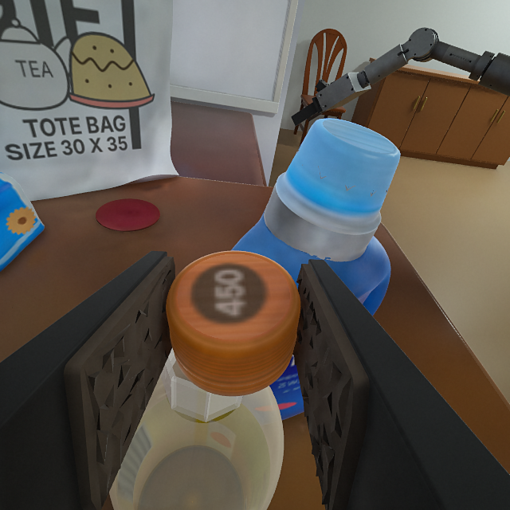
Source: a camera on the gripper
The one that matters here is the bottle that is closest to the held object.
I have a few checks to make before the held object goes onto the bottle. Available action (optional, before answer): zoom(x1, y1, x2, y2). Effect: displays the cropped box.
zoom(120, 250, 370, 500)
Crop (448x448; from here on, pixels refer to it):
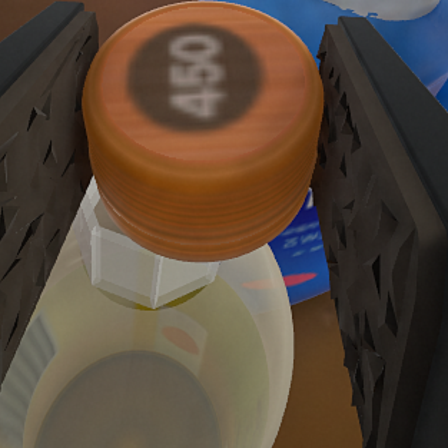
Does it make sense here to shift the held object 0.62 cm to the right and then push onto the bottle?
No. That move goes the wrong way. Tilt the held object's back end 6° to the right and 4° away from the viewer, pivoting on its bottom. Move the held object 0.62 cm to the left. Then guide it straight on.
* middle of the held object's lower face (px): [205, 157]
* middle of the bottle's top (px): [160, 174]
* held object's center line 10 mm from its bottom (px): [204, 116]
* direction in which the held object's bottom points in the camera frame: [-0.04, 0.74, 0.67]
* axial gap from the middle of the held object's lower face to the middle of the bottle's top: 0.51 cm
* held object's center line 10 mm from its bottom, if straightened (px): [213, 112]
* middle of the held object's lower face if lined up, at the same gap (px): [163, 154]
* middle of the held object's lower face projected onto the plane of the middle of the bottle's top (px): [201, 177]
